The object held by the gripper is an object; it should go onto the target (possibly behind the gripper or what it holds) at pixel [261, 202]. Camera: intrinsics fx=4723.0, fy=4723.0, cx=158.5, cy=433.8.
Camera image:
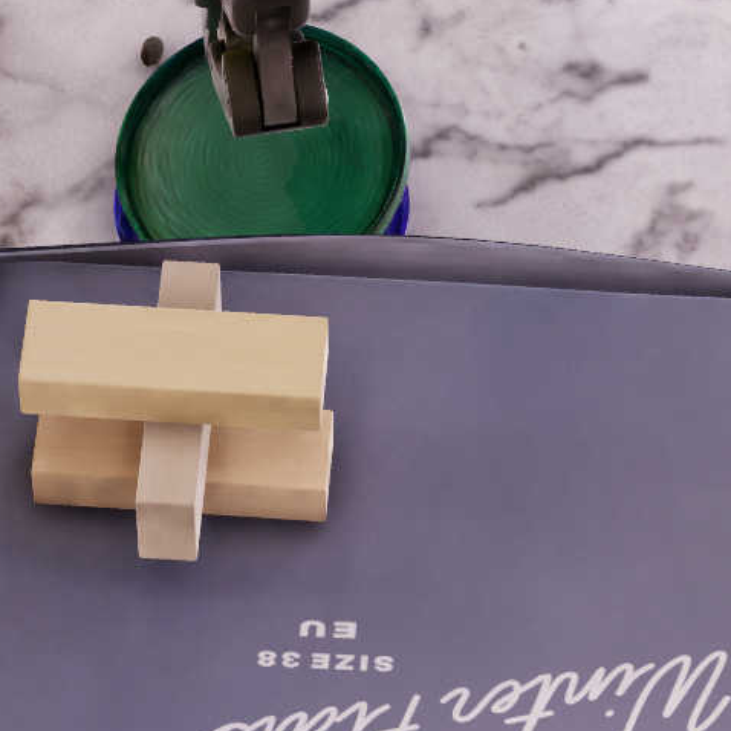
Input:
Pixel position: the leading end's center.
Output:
(265, 162)
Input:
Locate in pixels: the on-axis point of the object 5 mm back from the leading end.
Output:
(261, 156)
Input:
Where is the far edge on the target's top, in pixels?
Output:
(258, 86)
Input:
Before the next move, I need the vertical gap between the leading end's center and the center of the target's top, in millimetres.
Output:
19 mm
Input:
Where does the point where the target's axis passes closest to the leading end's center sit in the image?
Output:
(260, 163)
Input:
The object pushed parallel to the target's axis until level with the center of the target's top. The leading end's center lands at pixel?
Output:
(265, 202)
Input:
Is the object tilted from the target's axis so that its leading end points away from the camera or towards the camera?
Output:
away
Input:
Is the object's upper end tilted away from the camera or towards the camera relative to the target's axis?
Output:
towards
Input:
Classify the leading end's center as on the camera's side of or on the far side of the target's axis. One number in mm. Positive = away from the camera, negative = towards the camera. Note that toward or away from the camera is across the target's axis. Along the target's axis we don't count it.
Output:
0
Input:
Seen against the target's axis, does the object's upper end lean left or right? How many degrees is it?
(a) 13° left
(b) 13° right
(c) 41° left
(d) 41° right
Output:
a
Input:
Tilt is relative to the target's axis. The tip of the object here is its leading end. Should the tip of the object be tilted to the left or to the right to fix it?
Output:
The tip should be tilted to the left.
